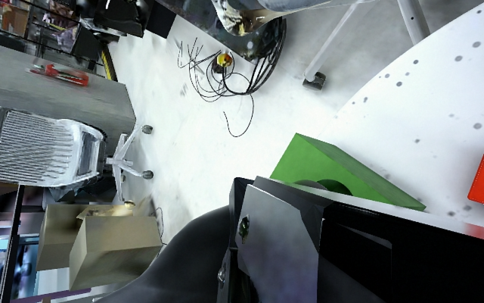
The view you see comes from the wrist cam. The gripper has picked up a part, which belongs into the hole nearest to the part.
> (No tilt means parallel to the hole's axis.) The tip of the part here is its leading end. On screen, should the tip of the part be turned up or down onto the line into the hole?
down
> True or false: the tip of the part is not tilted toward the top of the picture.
False
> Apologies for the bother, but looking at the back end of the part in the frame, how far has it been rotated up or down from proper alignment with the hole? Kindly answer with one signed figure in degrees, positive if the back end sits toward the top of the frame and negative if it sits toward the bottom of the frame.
-15°
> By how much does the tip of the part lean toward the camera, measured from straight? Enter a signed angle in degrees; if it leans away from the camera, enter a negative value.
-4°
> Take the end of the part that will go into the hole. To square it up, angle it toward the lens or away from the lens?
Toward the lens
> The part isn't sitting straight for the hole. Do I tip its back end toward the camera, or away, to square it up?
Away
